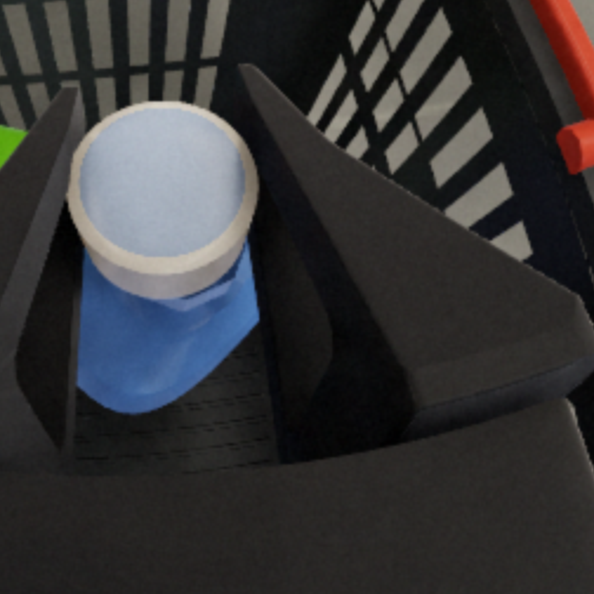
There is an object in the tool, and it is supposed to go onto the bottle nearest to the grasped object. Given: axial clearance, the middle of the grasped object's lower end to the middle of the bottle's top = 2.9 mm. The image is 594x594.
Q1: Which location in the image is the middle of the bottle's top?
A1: (184,236)
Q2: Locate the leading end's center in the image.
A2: (164,222)
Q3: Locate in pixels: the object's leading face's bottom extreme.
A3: (165,300)
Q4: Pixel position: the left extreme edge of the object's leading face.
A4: (82,222)
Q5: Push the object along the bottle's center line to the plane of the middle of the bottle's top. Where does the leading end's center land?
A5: (164,226)
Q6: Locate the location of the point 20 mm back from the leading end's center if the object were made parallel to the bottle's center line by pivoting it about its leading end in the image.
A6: (165,188)
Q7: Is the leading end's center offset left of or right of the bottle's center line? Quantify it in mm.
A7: left, 3.6 mm
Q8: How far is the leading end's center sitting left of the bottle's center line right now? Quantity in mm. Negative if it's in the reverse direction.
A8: 3.6
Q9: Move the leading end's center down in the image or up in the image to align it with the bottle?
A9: down
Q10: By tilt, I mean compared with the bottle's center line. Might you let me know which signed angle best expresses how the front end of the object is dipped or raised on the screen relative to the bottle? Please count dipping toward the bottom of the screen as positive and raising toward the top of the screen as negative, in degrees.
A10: +3°
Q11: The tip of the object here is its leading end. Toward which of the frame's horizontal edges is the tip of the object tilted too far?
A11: Toward the bottom edge
